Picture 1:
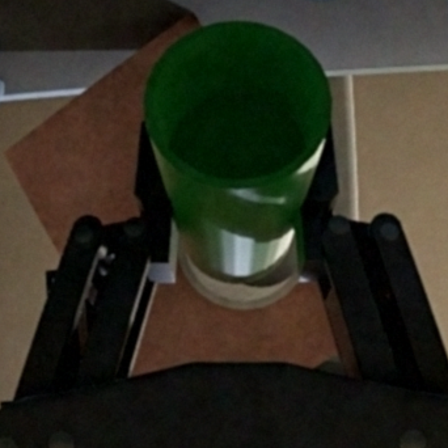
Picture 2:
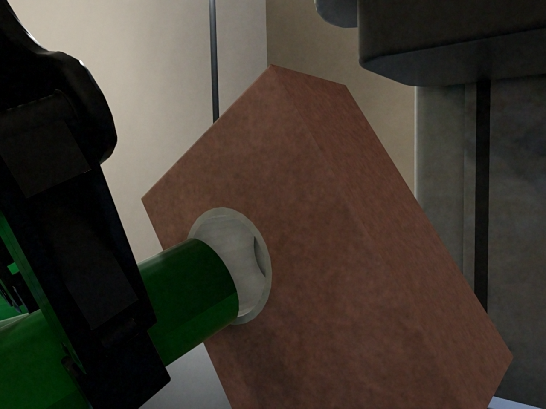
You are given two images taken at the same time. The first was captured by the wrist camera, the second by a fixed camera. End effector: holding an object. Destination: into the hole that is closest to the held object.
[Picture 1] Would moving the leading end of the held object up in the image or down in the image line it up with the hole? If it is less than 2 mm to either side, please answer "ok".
down
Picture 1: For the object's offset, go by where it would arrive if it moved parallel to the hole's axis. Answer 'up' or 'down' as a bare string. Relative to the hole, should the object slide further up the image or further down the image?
down
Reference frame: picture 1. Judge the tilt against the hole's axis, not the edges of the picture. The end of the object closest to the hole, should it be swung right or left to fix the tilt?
It should be swung right.
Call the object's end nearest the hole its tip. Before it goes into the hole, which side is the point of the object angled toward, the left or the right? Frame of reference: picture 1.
It's angled toward the left.
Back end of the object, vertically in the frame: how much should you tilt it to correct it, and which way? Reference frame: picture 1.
16°, down
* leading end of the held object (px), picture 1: (236, 230)
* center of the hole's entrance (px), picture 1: (242, 241)
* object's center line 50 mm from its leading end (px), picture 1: (237, 164)
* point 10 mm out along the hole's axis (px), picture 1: (236, 242)
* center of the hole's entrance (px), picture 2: (224, 266)
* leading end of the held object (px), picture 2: (207, 281)
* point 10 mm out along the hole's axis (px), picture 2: (203, 271)
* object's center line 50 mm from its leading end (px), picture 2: (50, 370)
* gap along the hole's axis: 8.4 mm
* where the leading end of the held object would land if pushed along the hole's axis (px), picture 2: (225, 276)
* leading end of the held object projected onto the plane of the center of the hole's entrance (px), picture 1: (241, 229)
